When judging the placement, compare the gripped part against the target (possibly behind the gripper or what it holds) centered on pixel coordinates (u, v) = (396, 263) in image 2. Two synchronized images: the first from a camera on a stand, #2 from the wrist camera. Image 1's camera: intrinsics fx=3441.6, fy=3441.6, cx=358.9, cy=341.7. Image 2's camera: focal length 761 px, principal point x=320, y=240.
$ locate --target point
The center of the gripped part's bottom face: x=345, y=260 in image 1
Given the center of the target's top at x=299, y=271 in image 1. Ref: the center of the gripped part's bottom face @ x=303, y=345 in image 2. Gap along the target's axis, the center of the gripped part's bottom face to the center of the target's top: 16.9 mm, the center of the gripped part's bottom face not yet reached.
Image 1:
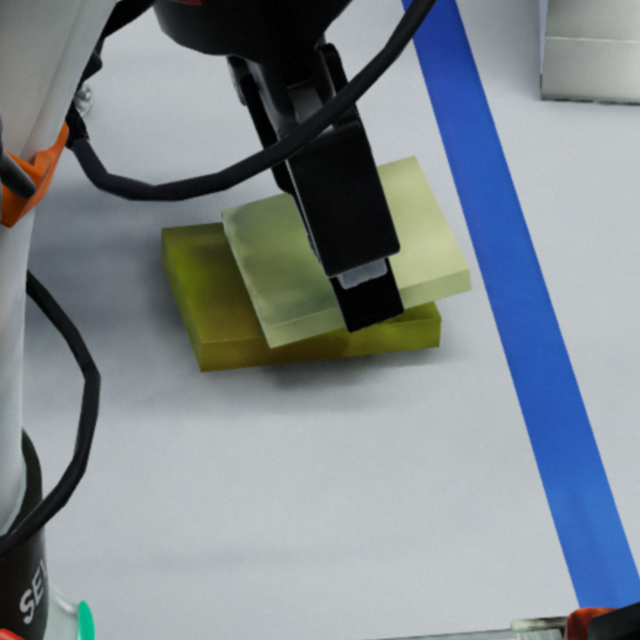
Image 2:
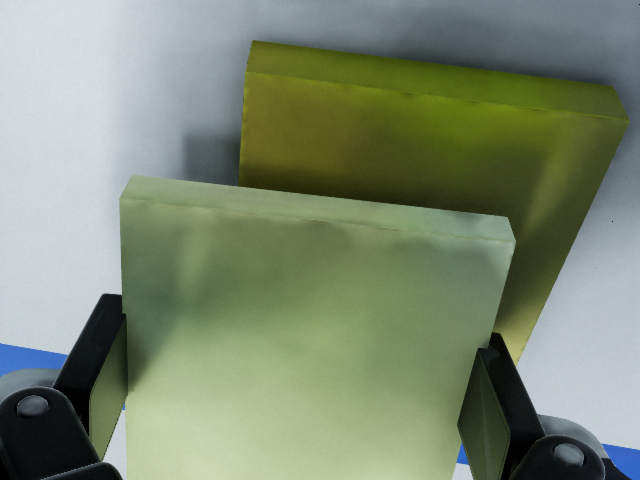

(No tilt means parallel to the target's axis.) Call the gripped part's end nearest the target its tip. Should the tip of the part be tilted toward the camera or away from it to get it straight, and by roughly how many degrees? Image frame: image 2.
Toward the camera, 11.7°
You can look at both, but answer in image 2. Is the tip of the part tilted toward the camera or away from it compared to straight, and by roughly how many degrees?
Away from the camera, 11.7°
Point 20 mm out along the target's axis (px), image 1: x=301, y=227
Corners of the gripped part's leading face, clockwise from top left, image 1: x=224, y=230, x=417, y=176, x=473, y=291, x=270, y=348
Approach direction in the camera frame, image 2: [0.03, -0.66, 0.75]
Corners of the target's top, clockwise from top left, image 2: x=242, y=70, x=633, y=119, x=503, y=397, x=224, y=368
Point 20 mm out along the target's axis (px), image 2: x=400, y=327
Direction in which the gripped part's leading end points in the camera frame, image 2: [0.01, -0.50, 0.87]
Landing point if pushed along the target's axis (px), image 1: x=344, y=298
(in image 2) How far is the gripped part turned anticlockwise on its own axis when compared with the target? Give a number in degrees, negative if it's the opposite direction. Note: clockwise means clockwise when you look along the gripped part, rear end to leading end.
+0.5
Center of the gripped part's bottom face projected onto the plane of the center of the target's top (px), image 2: x=307, y=291
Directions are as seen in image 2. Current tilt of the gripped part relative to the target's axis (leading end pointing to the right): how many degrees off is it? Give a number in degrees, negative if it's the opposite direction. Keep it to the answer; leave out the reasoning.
-1.4
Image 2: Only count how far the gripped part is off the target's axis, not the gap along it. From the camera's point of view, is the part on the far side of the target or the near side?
The far side
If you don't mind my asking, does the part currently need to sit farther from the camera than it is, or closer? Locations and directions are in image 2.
closer
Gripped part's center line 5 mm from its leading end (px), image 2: x=303, y=359
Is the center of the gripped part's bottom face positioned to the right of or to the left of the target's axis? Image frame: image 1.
Right
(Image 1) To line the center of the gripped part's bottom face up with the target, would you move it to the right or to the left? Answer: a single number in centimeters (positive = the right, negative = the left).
-1.7
